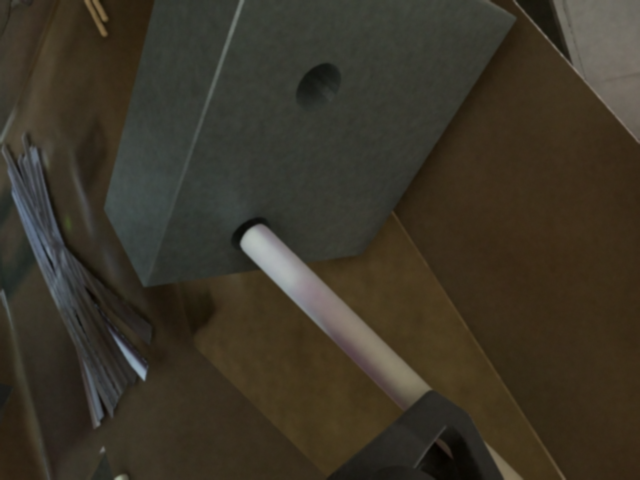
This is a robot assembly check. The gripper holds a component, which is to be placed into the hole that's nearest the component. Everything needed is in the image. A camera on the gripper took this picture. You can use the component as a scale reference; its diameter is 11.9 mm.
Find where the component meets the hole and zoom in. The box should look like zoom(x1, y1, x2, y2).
zoom(220, 190, 350, 320)
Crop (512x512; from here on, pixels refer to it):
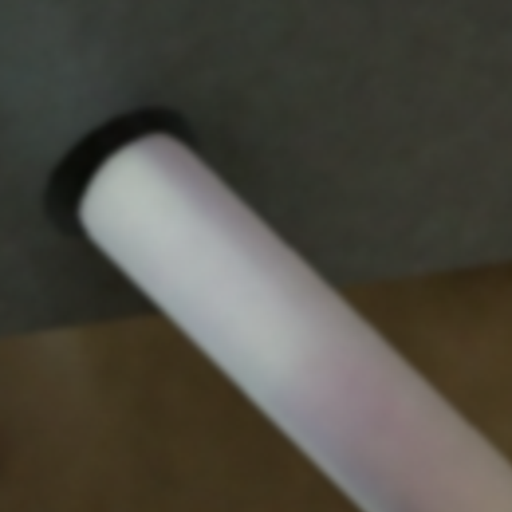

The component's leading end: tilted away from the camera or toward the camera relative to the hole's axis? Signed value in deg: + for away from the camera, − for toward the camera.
-9.8

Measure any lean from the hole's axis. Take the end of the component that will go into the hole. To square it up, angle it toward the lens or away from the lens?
Away from the lens

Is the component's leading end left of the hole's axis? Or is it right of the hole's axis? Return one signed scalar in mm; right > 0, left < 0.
0.0

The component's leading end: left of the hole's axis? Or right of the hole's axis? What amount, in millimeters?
0.0 mm

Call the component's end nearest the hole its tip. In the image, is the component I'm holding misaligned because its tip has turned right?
No

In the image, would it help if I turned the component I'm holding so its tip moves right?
Yes

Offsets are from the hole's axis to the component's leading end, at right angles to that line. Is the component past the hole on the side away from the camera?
No

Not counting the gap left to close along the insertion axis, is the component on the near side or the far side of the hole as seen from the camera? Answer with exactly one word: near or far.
near

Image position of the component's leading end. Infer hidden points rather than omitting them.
[121, 174]

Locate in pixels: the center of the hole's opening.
[121, 174]

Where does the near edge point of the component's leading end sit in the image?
[106, 150]

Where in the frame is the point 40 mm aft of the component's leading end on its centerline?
[424, 474]

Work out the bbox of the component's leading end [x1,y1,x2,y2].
[73, 126, 167, 221]

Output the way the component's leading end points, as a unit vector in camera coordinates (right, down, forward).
[-0.69, -0.64, 0.33]

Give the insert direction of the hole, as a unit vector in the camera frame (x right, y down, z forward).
[-0.54, -0.67, 0.50]

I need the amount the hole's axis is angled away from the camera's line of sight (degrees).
54.7°

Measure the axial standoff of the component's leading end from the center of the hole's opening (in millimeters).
1.4 mm

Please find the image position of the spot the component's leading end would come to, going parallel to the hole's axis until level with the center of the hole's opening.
[114, 164]

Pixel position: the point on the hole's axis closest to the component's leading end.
[128, 184]
